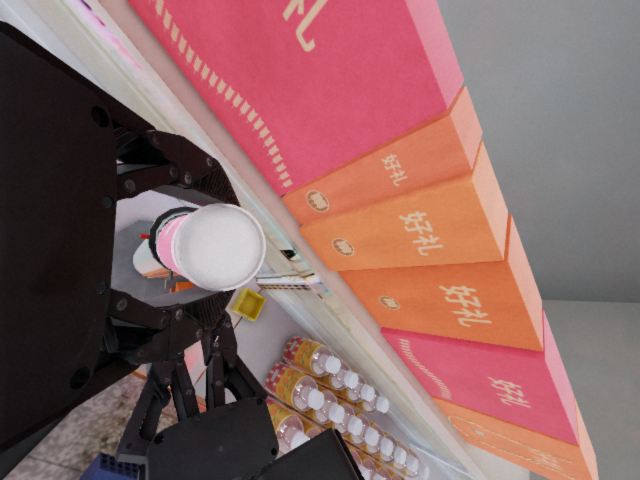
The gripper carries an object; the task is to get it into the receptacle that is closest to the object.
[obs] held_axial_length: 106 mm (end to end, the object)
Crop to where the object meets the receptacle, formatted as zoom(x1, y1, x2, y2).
zoom(120, 190, 260, 330)
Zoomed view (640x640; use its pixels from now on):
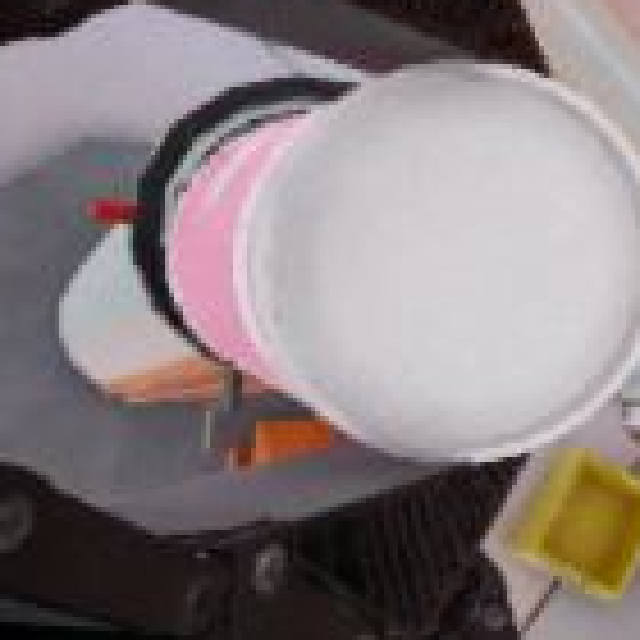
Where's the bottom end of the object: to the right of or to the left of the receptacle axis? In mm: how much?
left, 5 mm
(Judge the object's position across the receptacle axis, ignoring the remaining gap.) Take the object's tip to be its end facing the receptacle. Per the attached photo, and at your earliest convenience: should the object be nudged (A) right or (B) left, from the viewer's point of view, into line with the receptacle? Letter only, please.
A
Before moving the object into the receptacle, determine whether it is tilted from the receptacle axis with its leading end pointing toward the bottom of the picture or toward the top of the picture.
up
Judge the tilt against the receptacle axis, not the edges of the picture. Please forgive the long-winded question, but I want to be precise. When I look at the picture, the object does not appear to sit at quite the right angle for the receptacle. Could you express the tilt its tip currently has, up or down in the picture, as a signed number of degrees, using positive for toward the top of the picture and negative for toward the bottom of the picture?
+8°
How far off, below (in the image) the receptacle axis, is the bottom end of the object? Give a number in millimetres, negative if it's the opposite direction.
+10
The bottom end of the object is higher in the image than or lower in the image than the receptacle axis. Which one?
lower
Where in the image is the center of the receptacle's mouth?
(321, 227)
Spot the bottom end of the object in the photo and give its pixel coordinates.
(326, 252)
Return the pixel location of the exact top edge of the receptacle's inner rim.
(334, 101)
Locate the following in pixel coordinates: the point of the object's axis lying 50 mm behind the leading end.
(385, 255)
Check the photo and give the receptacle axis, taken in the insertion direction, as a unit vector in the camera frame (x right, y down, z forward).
[-0.66, 0.14, 0.74]
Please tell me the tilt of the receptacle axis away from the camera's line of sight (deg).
15°
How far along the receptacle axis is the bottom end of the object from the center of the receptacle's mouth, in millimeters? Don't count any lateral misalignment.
Hard to tell at this size: roughly 12 to 44 mm. A closer look would settle it.
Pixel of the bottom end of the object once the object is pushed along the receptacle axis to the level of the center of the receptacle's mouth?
(296, 266)
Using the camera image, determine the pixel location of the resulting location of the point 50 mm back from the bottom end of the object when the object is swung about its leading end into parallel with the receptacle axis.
(392, 220)
